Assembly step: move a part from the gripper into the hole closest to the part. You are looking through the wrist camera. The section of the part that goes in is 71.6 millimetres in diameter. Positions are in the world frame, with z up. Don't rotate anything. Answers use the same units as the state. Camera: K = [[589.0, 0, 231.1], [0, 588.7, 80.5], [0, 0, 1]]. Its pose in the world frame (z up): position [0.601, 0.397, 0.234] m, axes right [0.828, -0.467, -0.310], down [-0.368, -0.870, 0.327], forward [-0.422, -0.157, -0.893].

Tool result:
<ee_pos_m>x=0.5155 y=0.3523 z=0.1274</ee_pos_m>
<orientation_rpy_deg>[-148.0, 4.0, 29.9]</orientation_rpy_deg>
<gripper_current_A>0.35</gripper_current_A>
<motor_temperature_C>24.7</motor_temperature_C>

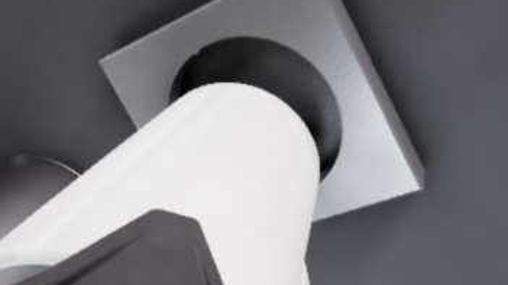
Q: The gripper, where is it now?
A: x=0.5155 y=0.3523 z=0.1274
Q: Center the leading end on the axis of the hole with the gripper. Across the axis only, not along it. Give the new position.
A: x=0.5260 y=0.3625 z=0.1274
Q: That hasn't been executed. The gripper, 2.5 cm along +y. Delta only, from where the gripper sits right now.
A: x=0.0000 y=0.0250 z=0.0000
